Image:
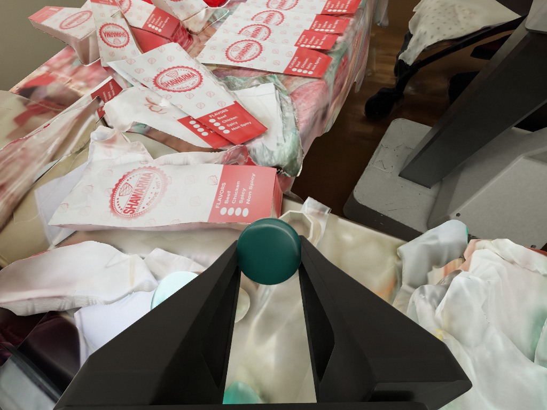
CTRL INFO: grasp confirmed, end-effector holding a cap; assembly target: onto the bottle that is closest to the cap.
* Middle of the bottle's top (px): [294, 227]
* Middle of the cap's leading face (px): [269, 244]
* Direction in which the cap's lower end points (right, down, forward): [-0.02, 0.03, 1.00]
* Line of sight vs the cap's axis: 10°
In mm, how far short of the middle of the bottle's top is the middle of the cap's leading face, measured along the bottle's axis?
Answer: Can't tell exactly at this size: roughly 20 to 35 mm. A closer look would settle it.
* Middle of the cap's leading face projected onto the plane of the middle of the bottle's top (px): [273, 250]
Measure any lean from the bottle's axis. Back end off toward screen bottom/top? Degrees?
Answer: Toward screen bottom, 21°
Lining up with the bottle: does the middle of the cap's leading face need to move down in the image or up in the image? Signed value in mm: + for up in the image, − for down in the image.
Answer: 17.4
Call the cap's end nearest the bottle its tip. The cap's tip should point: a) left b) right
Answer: b
